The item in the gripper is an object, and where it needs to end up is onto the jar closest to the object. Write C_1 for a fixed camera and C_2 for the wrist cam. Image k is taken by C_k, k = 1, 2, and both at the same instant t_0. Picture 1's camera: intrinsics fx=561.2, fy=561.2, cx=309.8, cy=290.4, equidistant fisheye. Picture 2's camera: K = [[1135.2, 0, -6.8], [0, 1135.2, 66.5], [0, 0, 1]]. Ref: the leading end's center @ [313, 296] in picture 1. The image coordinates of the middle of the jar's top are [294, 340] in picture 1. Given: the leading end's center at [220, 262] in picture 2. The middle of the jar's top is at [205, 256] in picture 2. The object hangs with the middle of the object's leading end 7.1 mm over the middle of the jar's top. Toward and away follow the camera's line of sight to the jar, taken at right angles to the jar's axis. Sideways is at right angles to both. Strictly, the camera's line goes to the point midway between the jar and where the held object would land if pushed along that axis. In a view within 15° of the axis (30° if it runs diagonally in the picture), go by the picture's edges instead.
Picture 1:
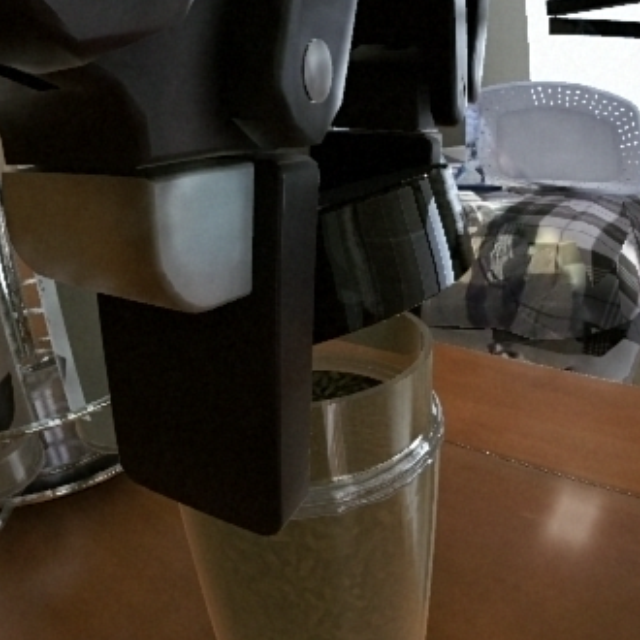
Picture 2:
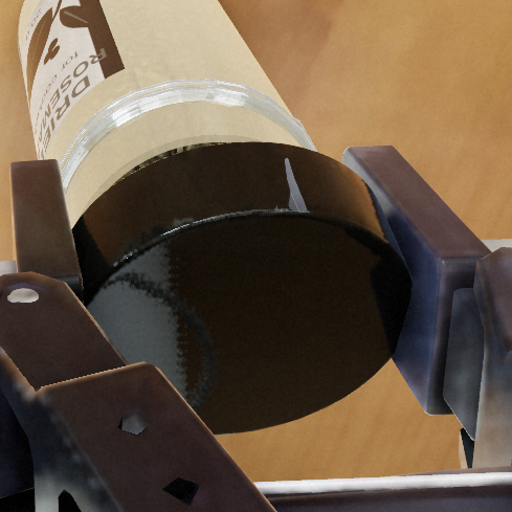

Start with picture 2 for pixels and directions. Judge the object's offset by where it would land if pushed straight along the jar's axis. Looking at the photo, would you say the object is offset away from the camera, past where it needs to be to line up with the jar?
No

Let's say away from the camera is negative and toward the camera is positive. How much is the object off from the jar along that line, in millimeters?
+3.3 mm

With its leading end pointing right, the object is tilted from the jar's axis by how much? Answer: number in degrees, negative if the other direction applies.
5

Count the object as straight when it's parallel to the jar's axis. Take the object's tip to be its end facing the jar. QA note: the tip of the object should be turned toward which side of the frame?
Left

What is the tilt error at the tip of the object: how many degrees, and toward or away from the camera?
14° toward the camera

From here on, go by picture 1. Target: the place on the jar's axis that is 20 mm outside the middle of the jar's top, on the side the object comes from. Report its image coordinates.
[282, 202]

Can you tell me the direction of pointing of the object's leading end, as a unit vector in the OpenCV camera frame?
[0.29, 0.94, 0.20]

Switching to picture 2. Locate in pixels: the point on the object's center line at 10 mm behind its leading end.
[237, 320]

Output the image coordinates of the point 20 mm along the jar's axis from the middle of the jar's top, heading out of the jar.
[239, 343]

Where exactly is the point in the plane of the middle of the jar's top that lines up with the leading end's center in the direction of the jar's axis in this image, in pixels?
[209, 234]

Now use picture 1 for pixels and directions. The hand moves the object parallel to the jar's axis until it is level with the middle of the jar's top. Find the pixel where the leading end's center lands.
[316, 344]
